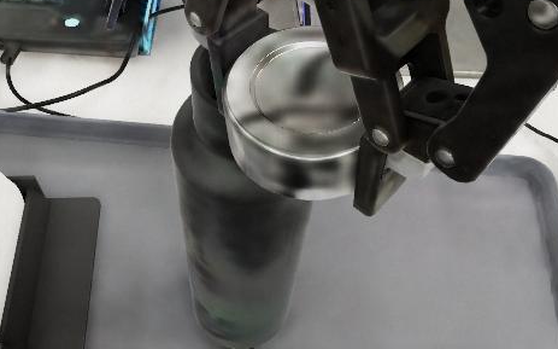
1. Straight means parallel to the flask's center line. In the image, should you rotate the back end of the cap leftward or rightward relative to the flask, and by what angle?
Rightward, 6°
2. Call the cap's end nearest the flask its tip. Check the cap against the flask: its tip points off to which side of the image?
Right
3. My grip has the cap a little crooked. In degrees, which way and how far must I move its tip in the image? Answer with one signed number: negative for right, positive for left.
6°
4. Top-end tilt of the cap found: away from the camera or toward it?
The top end is tilted 2° away from the camera.
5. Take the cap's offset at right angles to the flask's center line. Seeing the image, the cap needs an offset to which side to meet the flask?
The left
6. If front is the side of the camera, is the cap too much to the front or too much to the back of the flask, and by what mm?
Too much to the front, 38 mm.
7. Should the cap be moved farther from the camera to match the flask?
Yes
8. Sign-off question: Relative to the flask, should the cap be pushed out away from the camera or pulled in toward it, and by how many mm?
Out away from the camera, 38 mm
